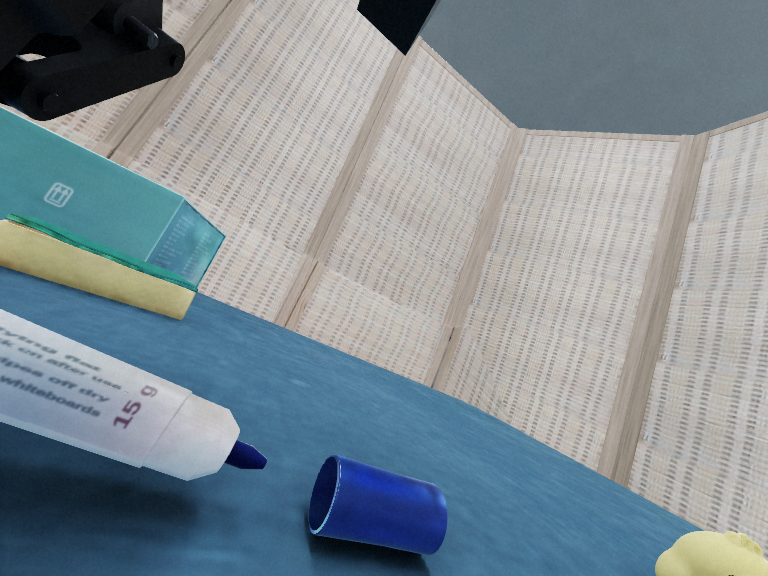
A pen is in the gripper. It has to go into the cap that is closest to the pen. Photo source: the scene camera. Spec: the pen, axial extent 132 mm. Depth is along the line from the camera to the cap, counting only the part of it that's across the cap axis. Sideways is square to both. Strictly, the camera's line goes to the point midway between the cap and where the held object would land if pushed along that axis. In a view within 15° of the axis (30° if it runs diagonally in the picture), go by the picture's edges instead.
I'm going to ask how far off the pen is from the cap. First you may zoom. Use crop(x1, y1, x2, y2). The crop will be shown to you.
crop(70, 246, 400, 576)
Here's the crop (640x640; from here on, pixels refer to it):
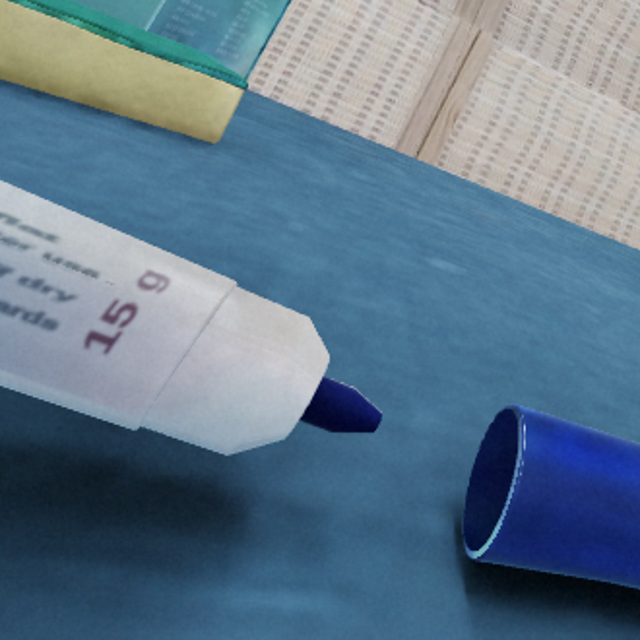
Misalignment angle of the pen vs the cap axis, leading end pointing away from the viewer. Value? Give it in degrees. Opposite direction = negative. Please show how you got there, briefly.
If it were straight, the pen would be seen about 80° from end-on
It's seen about 77° from end-on
Its tail end leans 80 - 77 = 3° toward the viewer, so its leading end points away from the viewer
Answer: +3
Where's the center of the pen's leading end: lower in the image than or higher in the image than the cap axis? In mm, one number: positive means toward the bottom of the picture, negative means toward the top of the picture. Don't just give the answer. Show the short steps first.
Leading end at (377, 422), cap at (490, 475)
Gap along the axis ≈ 14.7 mm
Pushed straight in, it lands at (499, 454)
Its miss has a component of 22.4 px toward the top of the picture
Scale that way ≈ 10.49 px/mm
Offset = 22.4 / 10.49 = 2.1 mm
Answer: -2.1
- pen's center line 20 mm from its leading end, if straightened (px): (179, 371)
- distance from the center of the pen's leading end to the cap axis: 2.4 mm
